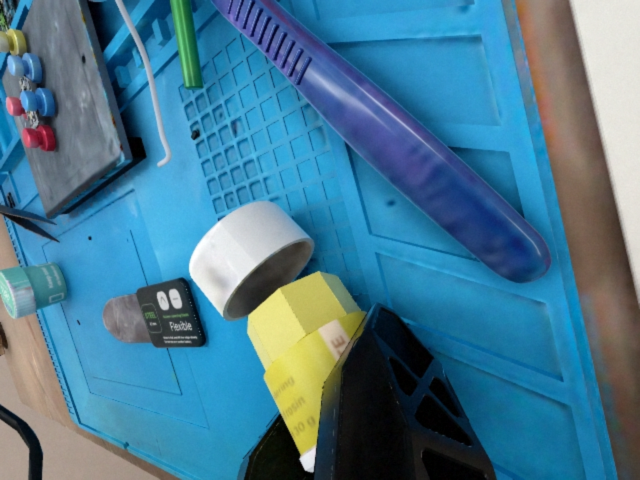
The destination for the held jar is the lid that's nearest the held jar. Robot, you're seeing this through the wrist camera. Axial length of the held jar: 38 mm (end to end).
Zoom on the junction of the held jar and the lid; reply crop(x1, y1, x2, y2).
crop(190, 210, 400, 420)
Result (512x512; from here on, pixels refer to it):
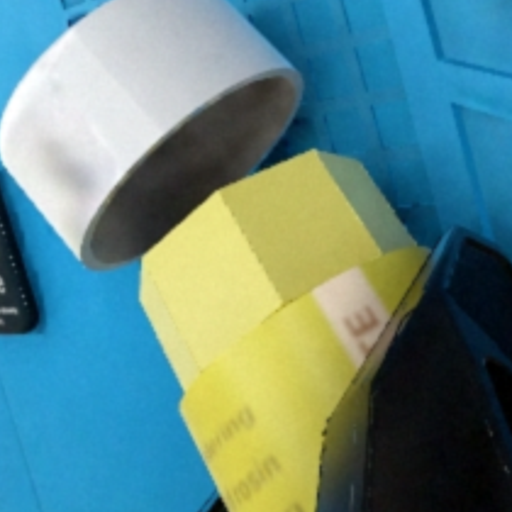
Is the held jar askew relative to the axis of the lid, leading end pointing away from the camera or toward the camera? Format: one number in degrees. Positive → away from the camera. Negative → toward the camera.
7
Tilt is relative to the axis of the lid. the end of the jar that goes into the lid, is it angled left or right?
right
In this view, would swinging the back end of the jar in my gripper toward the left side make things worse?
Yes
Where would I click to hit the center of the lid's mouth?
(199, 171)
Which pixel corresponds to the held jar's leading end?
(250, 228)
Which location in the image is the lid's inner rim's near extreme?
(168, 136)
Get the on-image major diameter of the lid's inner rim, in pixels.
266 px
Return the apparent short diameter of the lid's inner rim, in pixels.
82 px
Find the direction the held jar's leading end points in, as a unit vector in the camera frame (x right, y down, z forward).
[-0.51, -0.74, 0.44]
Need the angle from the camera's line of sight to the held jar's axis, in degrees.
70 degrees
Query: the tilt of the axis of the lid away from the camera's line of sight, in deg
72 degrees
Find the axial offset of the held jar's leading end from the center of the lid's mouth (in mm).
9.6 mm
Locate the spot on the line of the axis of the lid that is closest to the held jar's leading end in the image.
(250, 228)
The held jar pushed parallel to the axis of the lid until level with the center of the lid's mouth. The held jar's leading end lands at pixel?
(199, 172)
